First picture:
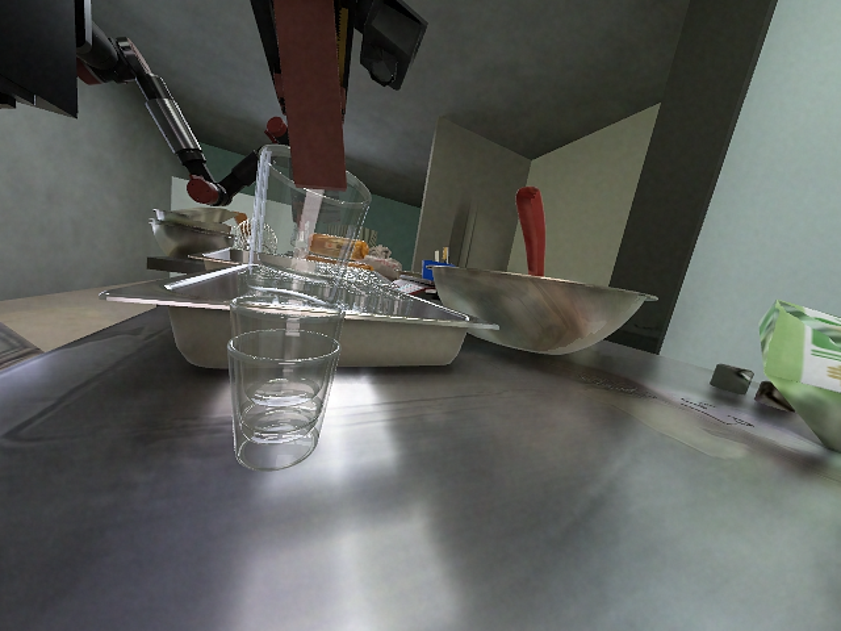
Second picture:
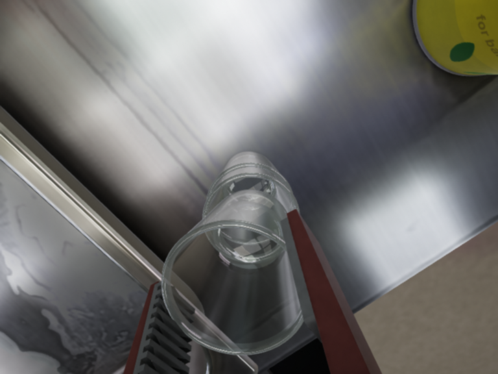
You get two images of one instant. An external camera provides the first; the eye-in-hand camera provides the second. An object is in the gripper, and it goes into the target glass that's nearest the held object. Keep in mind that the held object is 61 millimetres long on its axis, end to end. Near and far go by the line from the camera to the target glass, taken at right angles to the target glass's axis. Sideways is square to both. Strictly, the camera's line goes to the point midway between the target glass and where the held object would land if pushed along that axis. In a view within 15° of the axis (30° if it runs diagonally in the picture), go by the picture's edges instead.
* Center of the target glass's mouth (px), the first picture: (293, 305)
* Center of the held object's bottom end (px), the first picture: (292, 296)
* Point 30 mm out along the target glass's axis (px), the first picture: (299, 245)
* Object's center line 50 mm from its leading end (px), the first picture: (315, 199)
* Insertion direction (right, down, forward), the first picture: [-0.17, 0.97, 0.15]
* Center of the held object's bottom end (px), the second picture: (251, 225)
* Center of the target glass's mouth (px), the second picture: (251, 220)
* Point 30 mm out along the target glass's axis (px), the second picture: (253, 249)
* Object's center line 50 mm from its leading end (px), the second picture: (238, 278)
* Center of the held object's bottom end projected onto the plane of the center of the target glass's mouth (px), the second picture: (251, 222)
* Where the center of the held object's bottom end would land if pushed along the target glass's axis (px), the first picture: (292, 304)
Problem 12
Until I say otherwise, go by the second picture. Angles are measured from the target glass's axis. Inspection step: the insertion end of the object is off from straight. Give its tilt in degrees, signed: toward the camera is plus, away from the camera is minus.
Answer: -3°
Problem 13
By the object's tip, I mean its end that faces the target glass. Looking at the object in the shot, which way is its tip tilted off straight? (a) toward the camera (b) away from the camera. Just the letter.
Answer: b
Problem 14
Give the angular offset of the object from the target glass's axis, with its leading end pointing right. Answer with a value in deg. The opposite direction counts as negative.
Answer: +7
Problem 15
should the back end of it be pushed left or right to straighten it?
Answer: right
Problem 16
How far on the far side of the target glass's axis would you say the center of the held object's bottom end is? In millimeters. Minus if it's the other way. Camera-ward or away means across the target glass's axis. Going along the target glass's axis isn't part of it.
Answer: +0.7
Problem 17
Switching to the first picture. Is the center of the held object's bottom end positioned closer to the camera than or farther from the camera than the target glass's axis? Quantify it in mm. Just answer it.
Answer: Farther, 0.5 mm
